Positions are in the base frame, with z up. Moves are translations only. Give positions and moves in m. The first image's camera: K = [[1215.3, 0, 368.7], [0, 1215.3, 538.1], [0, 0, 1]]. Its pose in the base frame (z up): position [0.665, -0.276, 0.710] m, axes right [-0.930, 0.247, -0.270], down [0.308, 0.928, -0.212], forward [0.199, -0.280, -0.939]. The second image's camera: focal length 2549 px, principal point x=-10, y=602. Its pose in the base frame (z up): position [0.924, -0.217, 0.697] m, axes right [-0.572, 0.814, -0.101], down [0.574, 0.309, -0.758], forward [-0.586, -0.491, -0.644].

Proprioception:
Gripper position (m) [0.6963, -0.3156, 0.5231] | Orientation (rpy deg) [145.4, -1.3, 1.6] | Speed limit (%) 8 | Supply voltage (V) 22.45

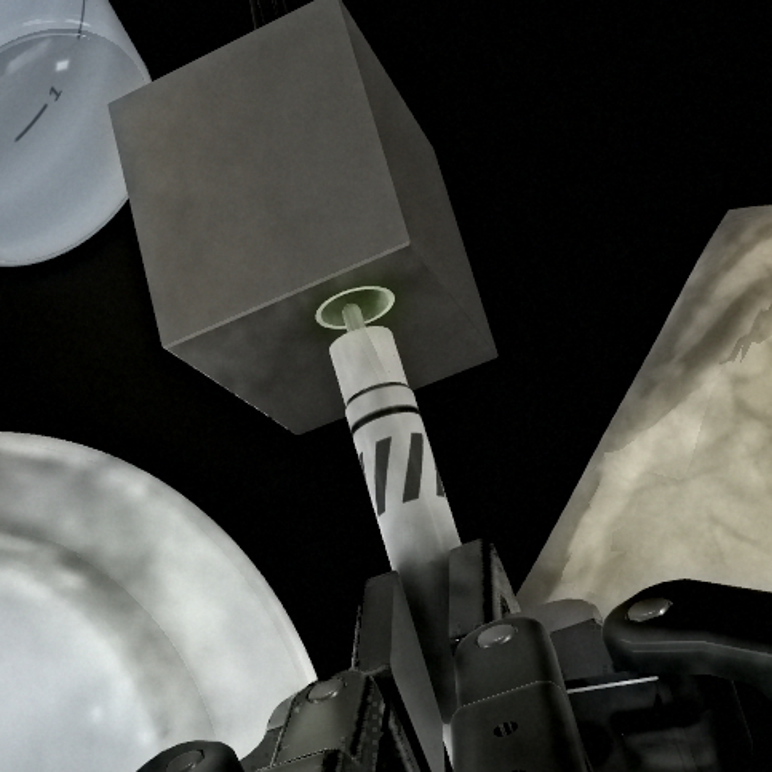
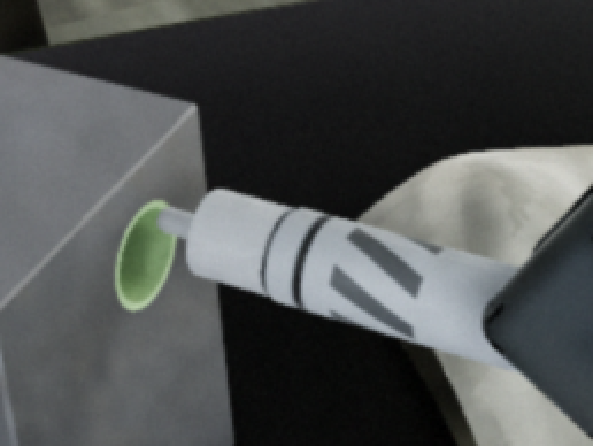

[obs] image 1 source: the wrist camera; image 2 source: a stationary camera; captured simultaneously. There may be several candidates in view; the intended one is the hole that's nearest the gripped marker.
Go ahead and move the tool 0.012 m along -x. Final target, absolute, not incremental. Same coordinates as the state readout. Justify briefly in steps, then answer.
Now at [0.6963, -0.3156, 0.5231]
Move by [-0.0120, 0.0000, 0.0000]
x: 0.6963 - 0.0120 = 0.6843
y: -0.3156 + 0.0000 = -0.3156
z: 0.5231 + 0.0000 = 0.5231
=> [0.6843, -0.3156, 0.5231]
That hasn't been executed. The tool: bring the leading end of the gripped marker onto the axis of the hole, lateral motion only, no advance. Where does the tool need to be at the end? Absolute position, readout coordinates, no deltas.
[0.6965, -0.3156, 0.5169]
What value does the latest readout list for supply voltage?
22.45 V
